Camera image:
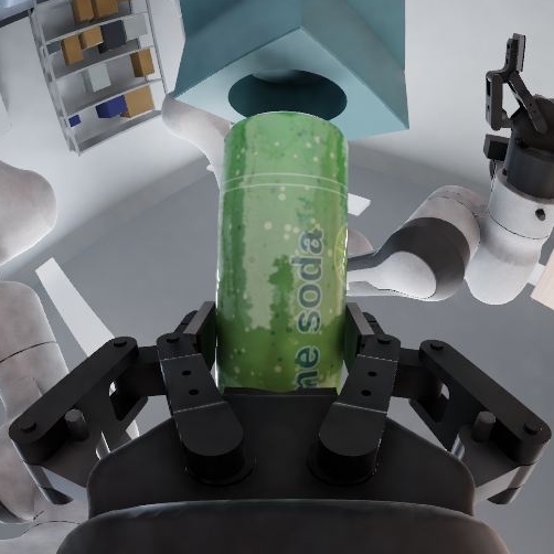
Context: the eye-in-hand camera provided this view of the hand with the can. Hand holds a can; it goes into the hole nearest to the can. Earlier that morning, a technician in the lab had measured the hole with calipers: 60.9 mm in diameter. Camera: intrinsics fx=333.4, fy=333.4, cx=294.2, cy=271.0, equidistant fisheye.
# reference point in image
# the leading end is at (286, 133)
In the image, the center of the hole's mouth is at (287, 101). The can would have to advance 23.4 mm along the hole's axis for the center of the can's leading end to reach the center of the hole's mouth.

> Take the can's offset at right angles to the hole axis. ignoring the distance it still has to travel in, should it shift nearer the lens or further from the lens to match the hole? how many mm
further from the lens, 11.5 mm
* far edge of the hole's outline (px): (286, 126)
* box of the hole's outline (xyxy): [228, 69, 347, 126]
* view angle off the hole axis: 61°
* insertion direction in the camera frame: [0.04, -1.00, 0.01]
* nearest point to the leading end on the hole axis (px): (285, 142)
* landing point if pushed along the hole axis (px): (288, 90)
